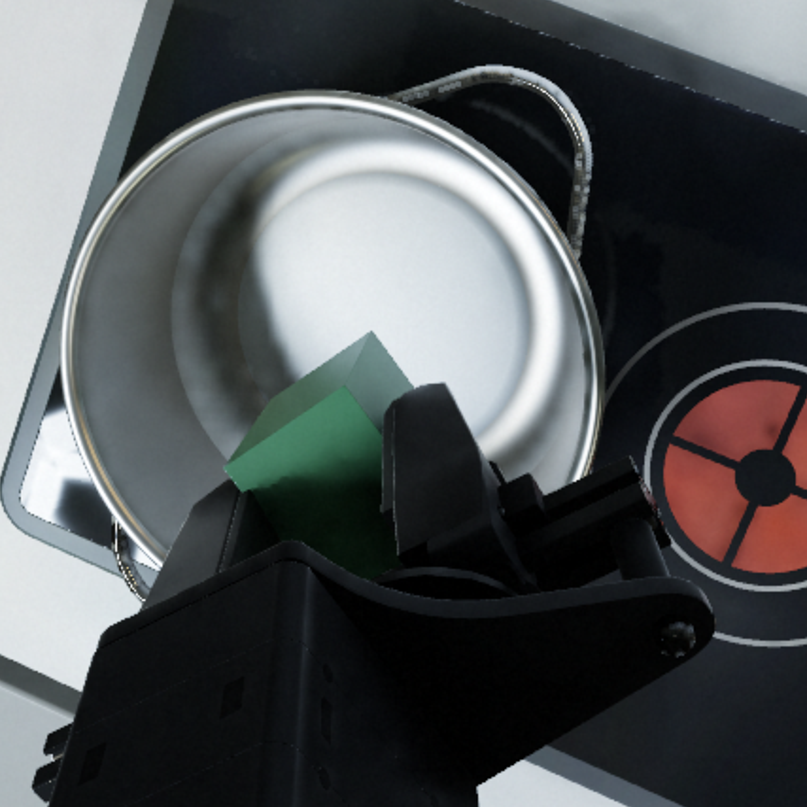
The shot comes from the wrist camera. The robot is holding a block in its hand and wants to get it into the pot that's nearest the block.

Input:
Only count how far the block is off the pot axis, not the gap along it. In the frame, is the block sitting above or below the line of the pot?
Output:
Below
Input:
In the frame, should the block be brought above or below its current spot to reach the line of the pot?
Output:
Above
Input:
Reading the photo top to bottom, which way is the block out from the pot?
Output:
Toward the bottom
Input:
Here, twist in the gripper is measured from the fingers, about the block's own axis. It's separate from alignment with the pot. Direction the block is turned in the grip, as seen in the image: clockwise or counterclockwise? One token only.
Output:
counterclockwise
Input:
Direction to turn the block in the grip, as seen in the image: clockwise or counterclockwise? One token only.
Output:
clockwise
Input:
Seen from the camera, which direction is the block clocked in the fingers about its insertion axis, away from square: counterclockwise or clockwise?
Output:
counterclockwise
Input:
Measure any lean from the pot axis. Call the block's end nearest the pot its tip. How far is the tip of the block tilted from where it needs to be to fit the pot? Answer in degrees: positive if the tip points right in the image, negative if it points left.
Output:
-7°
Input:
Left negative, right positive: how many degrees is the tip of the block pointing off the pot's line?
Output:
-7°
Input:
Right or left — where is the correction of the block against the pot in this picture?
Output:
Left
